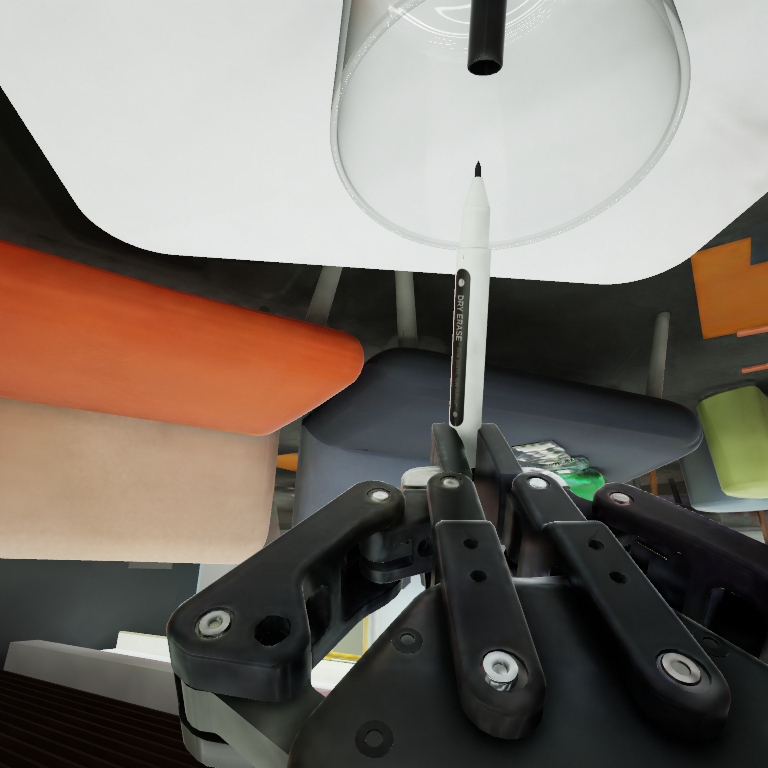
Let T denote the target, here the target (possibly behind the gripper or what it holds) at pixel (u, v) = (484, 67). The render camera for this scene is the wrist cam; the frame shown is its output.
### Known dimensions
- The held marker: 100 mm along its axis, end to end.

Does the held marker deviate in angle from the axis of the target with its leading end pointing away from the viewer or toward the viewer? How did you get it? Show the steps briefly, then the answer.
If it were straight, the held marker would be seen about 73° from end-on
It's seen about 77° from end-on
Its back end leans 77 - 73 = 4° away from the viewer, so its leading end points toward the viewer
Answer: Toward
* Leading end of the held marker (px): (478, 159)
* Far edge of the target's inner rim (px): (484, 74)
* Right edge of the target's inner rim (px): (500, 66)
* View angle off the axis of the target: 65°
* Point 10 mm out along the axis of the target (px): (482, 104)
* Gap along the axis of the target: 25.4 mm
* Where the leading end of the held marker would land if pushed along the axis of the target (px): (483, 68)
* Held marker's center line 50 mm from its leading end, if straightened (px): (469, 328)
